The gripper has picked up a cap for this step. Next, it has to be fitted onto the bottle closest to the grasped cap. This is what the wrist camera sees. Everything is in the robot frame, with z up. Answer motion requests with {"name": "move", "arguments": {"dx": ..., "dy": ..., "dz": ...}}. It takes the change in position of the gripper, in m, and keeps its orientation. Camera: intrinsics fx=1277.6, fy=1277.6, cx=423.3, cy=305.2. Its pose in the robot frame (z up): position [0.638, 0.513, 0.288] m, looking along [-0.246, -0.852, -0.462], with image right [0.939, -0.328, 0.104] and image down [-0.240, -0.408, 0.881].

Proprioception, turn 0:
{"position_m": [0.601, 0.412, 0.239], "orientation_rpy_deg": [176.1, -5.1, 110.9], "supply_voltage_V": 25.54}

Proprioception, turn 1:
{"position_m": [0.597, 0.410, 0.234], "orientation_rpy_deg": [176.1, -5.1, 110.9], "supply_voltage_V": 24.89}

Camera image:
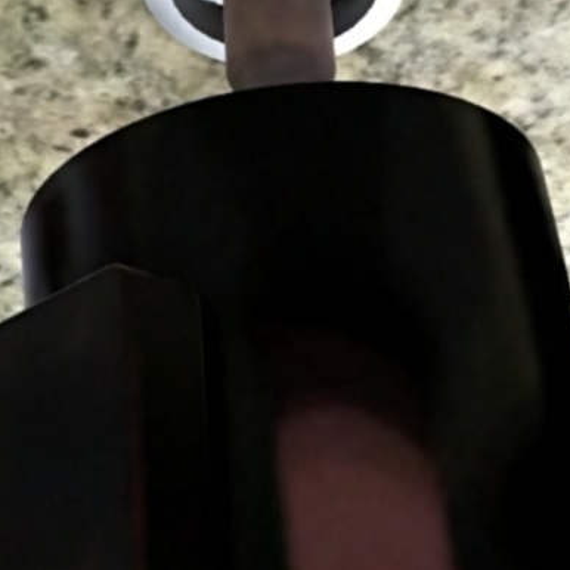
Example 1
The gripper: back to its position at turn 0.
{"name": "move", "arguments": {"dx": 0.004, "dy": 0.002, "dz": 0.005}}
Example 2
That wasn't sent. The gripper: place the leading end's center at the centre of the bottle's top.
{"name": "move", "arguments": {"dx": -0.001, "dy": -0.002, "dz": -0.019}}
